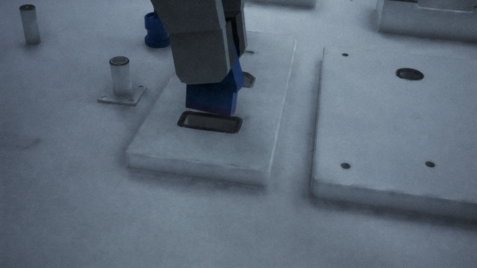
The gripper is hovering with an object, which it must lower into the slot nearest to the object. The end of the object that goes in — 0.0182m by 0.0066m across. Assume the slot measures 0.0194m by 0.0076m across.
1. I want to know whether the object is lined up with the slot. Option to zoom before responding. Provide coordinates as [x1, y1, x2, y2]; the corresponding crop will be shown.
[160, 30, 270, 140]
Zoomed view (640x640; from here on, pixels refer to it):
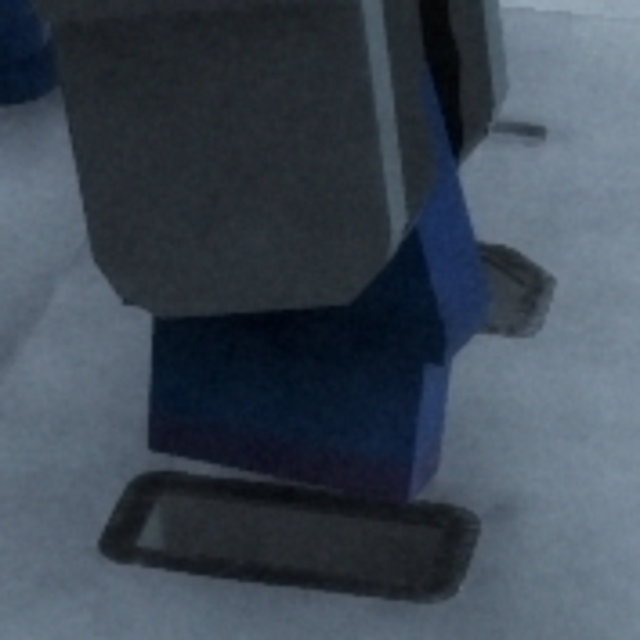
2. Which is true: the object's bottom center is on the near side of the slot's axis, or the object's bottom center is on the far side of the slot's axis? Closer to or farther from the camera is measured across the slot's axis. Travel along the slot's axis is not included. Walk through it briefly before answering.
Bottom at (293, 461), slot at (289, 534)
Gap along the axis ≈ 4.8 mm
Pushed straight in, it lands at (292, 522)
Its miss has a component of 12.5 px to the far side
Scale that way ≈ 8.18 px/mm
Offset = 12.5 / 8.18 = 1.5 mm
Answer: far side
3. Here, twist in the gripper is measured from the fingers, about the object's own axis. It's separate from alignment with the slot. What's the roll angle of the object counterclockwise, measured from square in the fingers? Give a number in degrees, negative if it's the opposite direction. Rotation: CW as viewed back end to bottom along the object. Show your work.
Across its bottom, its midline runs from (164, 434) to (424, 488)
Square in the fingers, that would run from (160, 438) to (427, 483)
So it's rolled about 5° clockwise
Answer: -5
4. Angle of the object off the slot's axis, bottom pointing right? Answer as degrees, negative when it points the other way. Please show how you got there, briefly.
Bottom at (293, 461)
10 mm back along its center line: (305, 316)
If it were straight, that would be at (294, 326)
The difference has a component of 11.1 px right
At about 15.77 px/mm, that's 11.1 / 15.77 = 0.7 mm
Its back end leans asin(0.7 / 10) = 4° that way, so its bottom points left
Answer: -4
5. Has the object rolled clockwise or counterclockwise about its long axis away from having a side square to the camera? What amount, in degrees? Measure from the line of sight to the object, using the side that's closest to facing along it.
clockwise, 17°
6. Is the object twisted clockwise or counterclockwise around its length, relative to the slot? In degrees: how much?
clockwise, 8°
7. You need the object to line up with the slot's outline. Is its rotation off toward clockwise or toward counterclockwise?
It's off toward clockwise.
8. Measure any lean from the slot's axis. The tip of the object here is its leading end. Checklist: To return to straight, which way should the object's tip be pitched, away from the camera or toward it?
The tip should be pitched 9° away from the camera.
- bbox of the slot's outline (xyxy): [131, 487, 445, 583]
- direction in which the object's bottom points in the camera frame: [-0.10, 0.90, 0.42]
